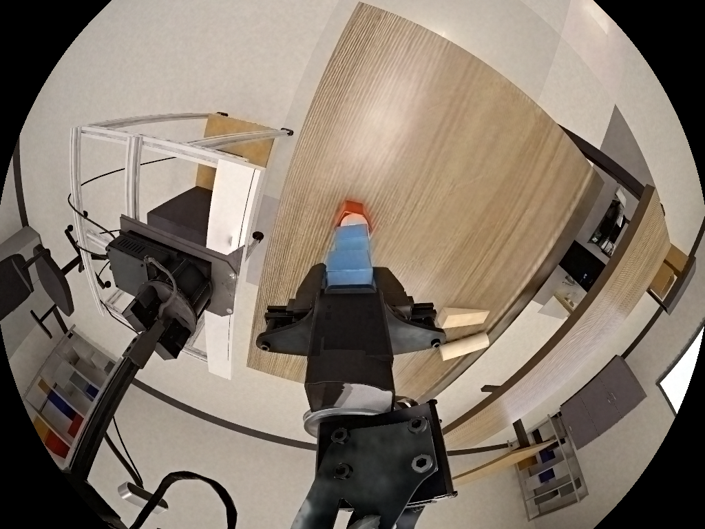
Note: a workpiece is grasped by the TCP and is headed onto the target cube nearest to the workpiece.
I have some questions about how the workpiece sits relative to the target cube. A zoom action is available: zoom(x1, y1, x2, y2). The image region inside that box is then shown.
zoom(280, 230, 380, 330)
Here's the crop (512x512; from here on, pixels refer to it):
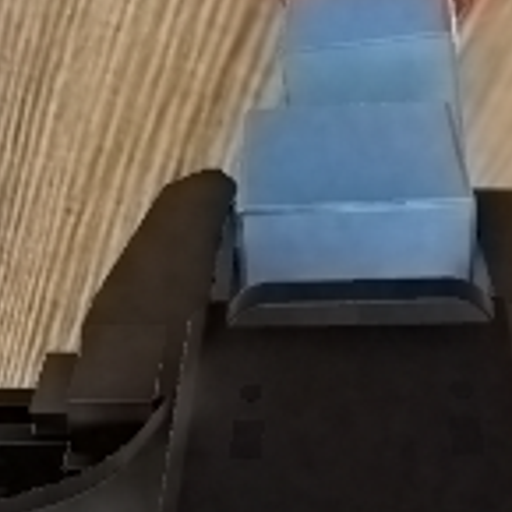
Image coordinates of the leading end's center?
[351, 194]
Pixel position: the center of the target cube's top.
[376, 122]
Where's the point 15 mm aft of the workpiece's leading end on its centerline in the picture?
[355, 248]
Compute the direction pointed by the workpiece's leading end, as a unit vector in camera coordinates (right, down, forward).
[-0.05, -0.48, 0.87]
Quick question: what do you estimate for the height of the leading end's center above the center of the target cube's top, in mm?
25
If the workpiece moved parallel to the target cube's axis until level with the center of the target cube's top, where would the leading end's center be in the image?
[354, 113]
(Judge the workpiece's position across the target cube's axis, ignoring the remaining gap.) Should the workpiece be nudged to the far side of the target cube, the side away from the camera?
Yes
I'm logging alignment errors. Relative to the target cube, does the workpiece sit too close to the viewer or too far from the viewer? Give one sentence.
It sits too close to the viewer.
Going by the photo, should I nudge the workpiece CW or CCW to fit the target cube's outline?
Nudge it 7° CCW.
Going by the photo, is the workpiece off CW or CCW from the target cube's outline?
It's off 7° CW.
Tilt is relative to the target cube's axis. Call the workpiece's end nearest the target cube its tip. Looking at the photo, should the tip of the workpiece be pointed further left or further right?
It should be pointed further right.
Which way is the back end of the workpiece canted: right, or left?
It's canted right.
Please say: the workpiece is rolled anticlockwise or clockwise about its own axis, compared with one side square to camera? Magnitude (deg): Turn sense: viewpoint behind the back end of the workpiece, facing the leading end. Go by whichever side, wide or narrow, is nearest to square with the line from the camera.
2 deg clockwise
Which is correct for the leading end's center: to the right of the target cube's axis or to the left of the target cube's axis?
left
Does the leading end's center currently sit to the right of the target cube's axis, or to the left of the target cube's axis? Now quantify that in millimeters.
4 mm left
